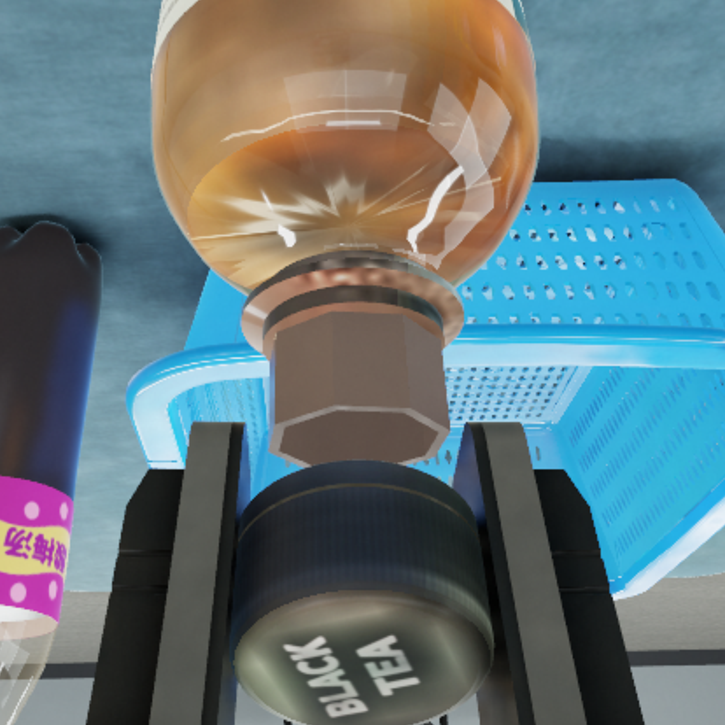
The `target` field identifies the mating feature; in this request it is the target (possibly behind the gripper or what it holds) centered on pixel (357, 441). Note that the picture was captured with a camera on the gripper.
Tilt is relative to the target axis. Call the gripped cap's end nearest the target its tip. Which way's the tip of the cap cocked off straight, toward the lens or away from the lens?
Away
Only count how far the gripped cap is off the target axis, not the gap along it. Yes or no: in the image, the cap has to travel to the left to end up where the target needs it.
No
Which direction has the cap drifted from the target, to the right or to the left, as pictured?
It has drifted to the left.
